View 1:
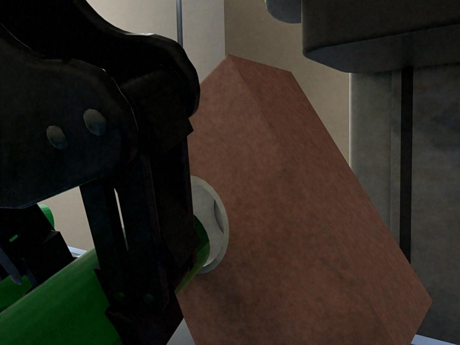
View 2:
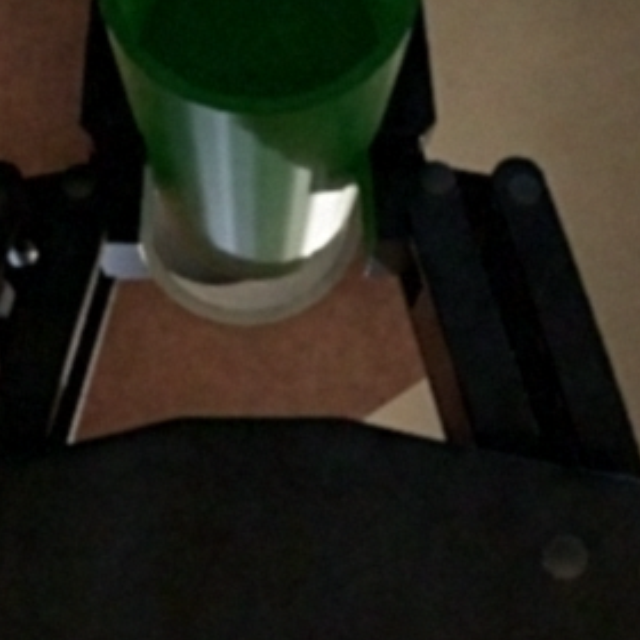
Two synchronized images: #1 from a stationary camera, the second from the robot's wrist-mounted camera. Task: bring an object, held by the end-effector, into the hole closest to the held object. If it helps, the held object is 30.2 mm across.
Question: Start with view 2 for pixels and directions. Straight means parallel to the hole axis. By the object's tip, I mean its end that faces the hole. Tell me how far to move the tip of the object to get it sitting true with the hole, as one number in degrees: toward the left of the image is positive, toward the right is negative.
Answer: 9.3°

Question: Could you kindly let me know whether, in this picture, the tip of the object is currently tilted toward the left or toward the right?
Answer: The tip is tilted toward the right.

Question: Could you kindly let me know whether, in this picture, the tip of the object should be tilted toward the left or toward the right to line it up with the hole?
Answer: The tip should be tilted toward the left.

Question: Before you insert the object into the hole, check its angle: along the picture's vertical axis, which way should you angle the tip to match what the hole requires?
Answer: Up

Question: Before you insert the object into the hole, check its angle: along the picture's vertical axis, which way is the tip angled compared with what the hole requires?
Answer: Down

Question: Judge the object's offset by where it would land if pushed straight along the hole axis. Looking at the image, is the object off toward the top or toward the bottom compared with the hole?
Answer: It's off toward the top of the image.

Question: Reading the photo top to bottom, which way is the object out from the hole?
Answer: Toward the top

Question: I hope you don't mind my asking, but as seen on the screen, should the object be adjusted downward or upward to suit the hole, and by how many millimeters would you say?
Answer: Downward, 3 mm
